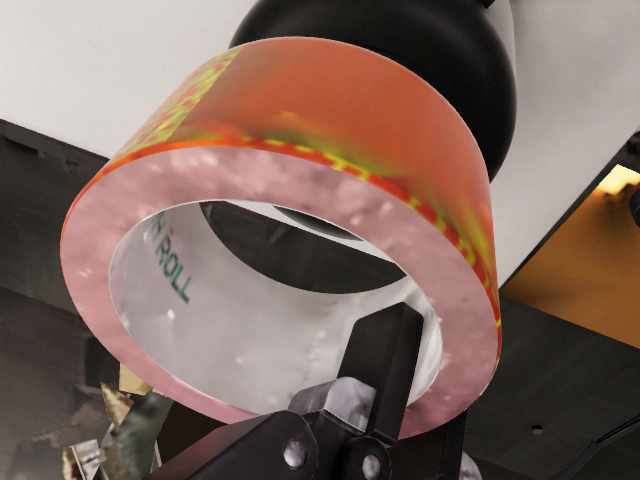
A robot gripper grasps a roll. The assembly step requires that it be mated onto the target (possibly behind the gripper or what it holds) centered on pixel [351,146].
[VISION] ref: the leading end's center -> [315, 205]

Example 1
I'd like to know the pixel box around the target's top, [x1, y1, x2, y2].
[248, 39, 462, 228]
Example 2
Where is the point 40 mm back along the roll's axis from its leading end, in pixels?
[280, 305]
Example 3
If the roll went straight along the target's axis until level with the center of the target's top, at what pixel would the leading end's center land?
[343, 122]
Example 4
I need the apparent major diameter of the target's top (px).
217 px
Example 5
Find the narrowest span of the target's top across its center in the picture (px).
187 px
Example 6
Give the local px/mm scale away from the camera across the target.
2.3
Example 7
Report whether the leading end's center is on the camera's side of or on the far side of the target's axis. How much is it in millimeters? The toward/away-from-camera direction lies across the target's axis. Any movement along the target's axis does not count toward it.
Camera's side, 8.7 mm
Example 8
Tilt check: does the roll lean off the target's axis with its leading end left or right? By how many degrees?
0°
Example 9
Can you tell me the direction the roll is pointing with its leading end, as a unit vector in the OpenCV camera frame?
[0.20, -0.65, 0.73]
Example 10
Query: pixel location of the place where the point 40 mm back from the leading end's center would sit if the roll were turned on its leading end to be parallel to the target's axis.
[280, 306]
